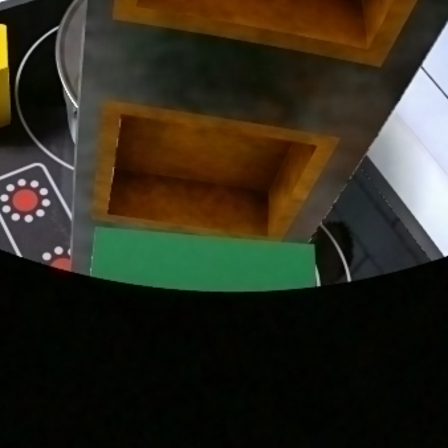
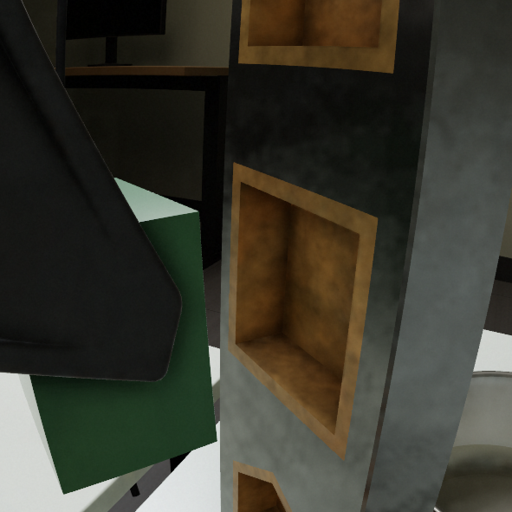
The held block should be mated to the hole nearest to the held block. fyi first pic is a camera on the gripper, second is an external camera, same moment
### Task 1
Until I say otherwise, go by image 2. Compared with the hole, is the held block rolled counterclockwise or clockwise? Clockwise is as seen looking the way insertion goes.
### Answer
counterclockwise
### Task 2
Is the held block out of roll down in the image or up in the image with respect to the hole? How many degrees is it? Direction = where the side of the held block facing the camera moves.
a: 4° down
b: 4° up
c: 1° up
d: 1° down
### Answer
b
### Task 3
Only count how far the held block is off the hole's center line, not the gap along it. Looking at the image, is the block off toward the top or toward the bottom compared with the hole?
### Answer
It's off toward the top of the image.
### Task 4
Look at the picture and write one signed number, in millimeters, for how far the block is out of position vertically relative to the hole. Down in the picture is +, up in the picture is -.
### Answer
-5 mm
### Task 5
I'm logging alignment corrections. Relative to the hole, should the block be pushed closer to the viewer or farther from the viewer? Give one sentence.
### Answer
It should be pushed farther from the viewer.
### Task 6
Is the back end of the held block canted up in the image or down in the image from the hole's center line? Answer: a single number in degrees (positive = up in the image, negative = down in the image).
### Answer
-3
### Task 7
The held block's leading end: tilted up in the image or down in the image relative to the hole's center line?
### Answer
up
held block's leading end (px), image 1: (195, 277)
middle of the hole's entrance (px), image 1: (203, 182)
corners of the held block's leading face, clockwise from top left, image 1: (95, 226), (314, 244), (271, 315), (99, 302)
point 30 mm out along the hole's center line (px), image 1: (194, 309)
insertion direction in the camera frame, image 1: [0.06, -0.84, 0.54]
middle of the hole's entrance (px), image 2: (284, 300)
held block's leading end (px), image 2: (159, 297)
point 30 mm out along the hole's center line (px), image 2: (136, 329)
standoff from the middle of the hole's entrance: 25 mm
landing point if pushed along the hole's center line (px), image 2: (283, 275)
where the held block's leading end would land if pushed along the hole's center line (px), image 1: (202, 169)
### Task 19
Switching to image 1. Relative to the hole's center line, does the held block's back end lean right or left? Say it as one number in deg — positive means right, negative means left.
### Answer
1
